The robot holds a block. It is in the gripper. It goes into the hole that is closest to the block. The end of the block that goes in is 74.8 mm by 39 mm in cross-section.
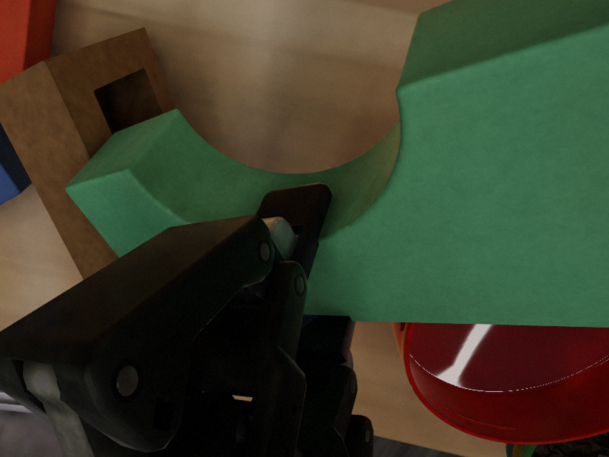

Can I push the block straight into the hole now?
Not yet. Swing the block's tail end 4° further from the camera, pivoting on its leading end. Twist it 13° clockwise, as seen from its tail end. Move the block 30 mm toward the top of the picture and 25 mm further from the camera. Then push it straight in.
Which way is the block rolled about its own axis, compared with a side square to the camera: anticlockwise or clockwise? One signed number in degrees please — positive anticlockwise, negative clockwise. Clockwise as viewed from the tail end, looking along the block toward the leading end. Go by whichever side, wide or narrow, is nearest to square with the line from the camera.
36
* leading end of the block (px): (139, 227)
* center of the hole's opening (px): (153, 157)
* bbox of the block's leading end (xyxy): [61, 132, 198, 316]
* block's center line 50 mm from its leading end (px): (235, 212)
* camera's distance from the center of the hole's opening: 22.1 cm
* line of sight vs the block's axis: 44°
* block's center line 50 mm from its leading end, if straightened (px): (240, 213)
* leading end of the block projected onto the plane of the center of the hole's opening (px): (131, 228)
